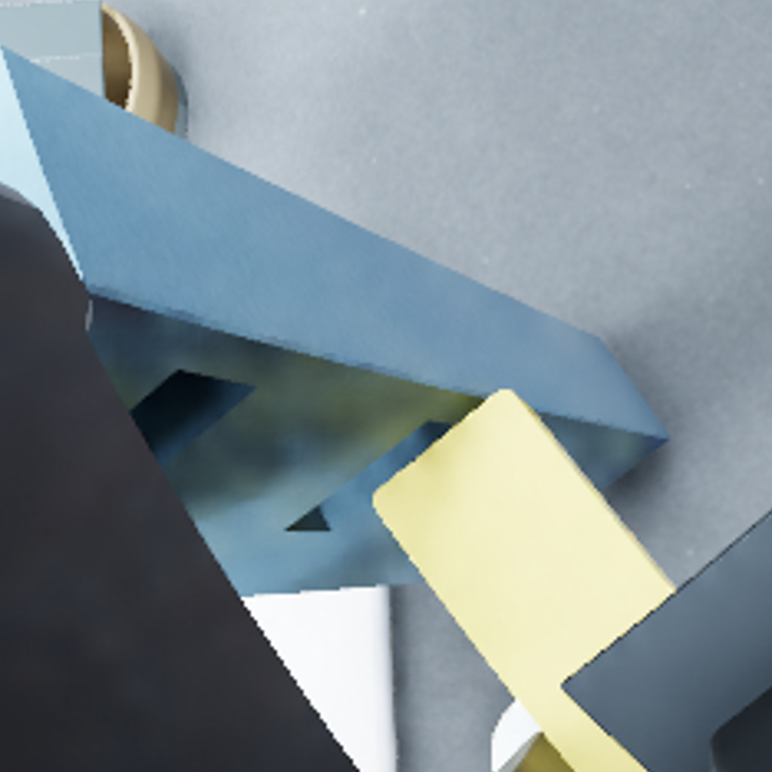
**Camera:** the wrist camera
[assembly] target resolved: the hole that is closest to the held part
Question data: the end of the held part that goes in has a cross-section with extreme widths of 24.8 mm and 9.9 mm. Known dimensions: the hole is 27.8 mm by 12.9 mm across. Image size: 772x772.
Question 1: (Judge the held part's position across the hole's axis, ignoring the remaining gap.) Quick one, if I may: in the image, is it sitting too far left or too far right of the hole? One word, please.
right

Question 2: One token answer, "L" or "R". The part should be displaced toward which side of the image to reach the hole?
L

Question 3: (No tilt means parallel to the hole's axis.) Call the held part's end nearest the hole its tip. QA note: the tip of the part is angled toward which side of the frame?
Left

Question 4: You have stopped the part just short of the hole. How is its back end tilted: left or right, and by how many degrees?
Right, 5°

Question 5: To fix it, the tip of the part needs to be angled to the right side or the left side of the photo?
It needs to be angled to the right side.

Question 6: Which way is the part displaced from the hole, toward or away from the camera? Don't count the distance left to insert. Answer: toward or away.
toward
